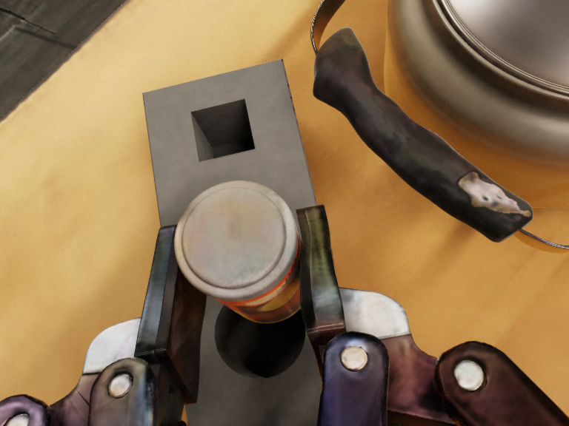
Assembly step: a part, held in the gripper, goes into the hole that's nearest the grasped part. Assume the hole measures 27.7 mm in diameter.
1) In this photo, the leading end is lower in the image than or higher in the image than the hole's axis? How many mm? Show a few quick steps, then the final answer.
Leading end at [268, 279], hole at [259, 331]
Gap along the axis ≈ 2.5 mm
Pushed straight in, it lands at [269, 280]
Its miss has a component of 50.0 px toward the top of the picture
Scale that way ≈ 3.3 px/mm
Offset = 50.0 / 3.3 = 15.2 mm
Answer: Higher, 15.2 mm

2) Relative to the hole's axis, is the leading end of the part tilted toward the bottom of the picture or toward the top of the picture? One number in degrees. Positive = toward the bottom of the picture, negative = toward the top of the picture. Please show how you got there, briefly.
Leading end at [268, 279]
50 mm back along its center line: [233, 235]
If it were straight, that would be at [235, 239]
The difference has a component of 3.1 px toward the top of the picture
At about 4.49 px/mm, that's 3.1 / 4.49 = 0.7 mm
Its back end leans asin(0.7 / 50) = 1° that way, so its leading end points toward the bottom of the picture
Answer: +1

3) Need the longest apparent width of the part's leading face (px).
89 px

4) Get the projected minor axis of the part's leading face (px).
85 px

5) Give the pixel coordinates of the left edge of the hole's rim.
[214, 331]

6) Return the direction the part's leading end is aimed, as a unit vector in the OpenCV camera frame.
[0.12, 0.31, 0.94]

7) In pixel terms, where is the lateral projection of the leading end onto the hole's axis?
[258, 330]
